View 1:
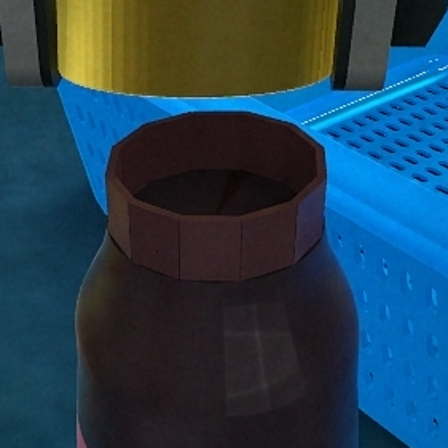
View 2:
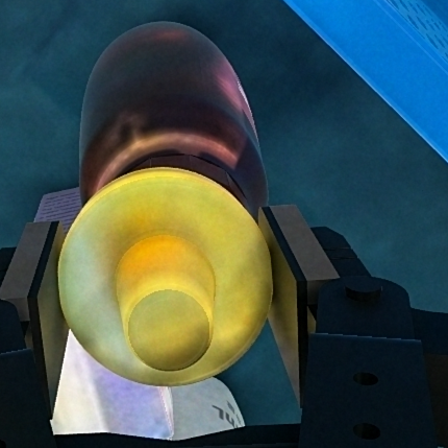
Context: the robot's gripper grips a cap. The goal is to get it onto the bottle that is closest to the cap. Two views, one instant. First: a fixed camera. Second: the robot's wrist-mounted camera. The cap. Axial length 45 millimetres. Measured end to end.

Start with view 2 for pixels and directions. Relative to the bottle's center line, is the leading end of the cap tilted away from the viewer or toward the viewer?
Away
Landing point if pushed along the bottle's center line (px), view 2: (161, 235)
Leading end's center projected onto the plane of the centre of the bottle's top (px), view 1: (193, 155)
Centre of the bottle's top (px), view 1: (215, 161)
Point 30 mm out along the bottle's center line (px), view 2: (183, 310)
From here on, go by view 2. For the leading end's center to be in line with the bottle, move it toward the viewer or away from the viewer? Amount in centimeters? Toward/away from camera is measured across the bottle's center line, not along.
Away, 0.19 cm
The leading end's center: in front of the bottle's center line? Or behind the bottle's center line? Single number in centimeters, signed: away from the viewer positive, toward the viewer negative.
-0.19
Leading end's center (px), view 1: (193, 68)
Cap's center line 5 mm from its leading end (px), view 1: (194, 33)
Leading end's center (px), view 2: (162, 265)
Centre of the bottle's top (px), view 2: (177, 242)
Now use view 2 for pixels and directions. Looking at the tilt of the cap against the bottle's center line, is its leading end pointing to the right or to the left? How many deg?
Left, 1°
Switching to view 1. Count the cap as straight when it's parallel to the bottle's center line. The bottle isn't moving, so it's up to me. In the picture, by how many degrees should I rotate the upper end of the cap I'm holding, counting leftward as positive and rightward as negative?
2°
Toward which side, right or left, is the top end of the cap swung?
right
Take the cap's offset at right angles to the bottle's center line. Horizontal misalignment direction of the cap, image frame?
left
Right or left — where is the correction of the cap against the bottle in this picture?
Right
